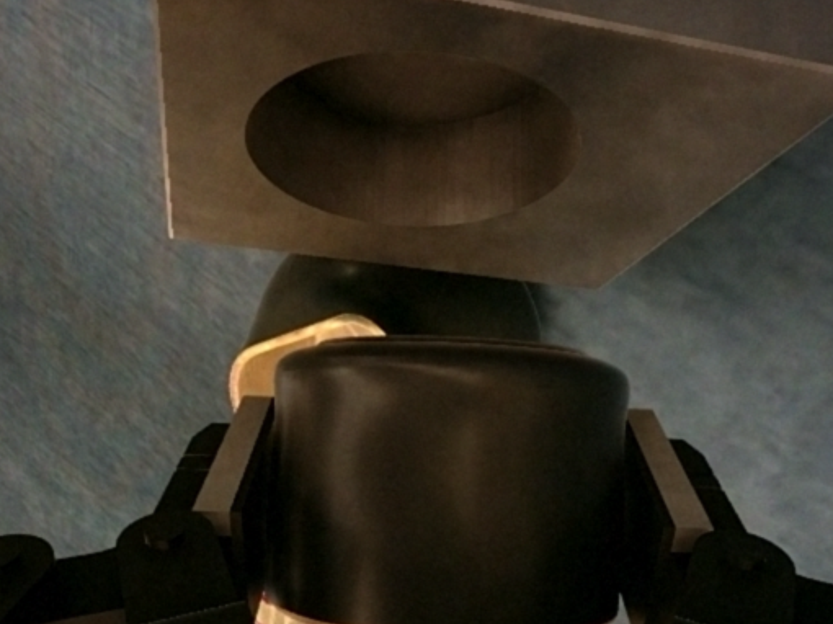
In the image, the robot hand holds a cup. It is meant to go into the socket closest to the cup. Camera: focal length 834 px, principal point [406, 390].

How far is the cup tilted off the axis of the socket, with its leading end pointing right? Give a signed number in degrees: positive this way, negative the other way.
1
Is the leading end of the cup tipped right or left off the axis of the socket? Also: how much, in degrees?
1 deg right
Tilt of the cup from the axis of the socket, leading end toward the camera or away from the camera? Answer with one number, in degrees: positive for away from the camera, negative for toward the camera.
-12
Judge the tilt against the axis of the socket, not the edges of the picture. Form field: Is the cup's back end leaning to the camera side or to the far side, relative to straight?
The back end leans 12° to the far side.
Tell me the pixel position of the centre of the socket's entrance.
[412, 155]
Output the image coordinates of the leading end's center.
[451, 350]
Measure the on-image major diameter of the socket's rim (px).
335
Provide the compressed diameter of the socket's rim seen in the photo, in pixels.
175
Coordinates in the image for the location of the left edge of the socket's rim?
[248, 152]
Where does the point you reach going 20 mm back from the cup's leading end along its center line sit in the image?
[446, 472]
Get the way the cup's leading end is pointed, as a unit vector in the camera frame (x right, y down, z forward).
[0.04, -1.00, 0.04]
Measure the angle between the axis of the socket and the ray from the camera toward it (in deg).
60
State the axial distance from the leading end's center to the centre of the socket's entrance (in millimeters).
35.5
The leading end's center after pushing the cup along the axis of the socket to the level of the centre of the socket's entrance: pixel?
[454, 154]
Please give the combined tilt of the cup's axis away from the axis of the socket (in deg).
12
